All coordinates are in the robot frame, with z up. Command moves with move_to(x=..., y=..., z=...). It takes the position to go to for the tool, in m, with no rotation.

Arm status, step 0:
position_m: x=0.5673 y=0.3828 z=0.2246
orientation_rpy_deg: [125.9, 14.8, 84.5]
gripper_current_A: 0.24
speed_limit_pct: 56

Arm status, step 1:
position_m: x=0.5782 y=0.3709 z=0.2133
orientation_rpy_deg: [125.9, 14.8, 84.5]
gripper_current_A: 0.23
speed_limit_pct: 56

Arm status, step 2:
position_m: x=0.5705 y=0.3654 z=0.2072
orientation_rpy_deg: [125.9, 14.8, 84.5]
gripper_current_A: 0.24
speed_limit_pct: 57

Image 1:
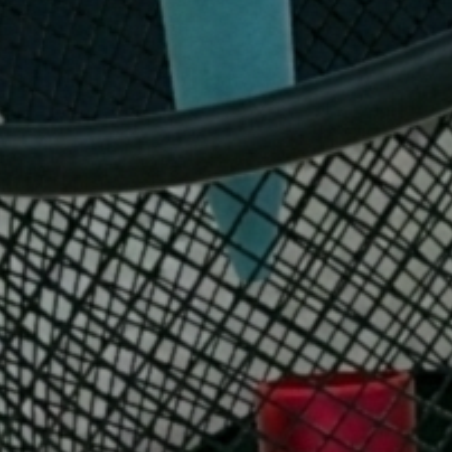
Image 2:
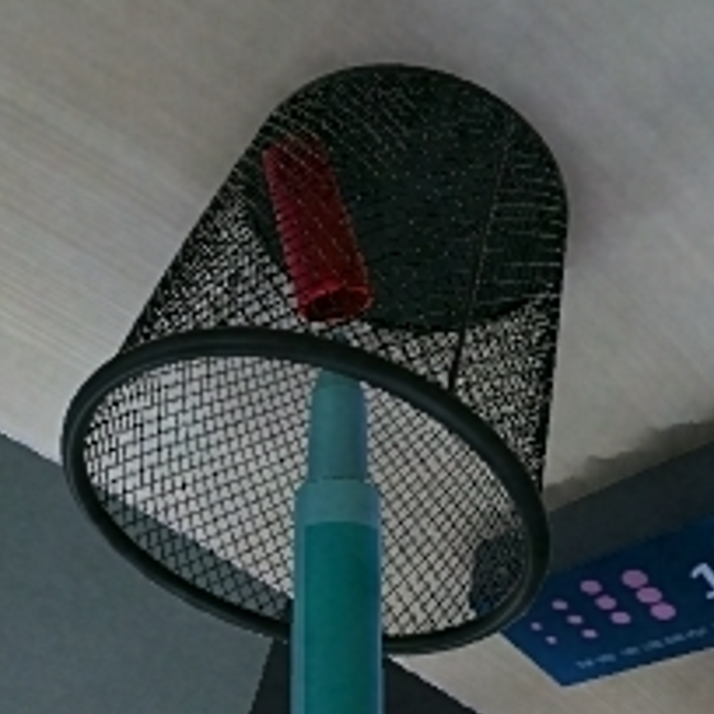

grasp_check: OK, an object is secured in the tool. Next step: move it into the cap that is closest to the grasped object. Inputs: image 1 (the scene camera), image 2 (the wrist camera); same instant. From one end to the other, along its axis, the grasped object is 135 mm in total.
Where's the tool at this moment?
x=0.5705 y=0.3654 z=0.2072

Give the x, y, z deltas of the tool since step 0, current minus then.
x=0.0032 y=-0.0174 z=-0.0174
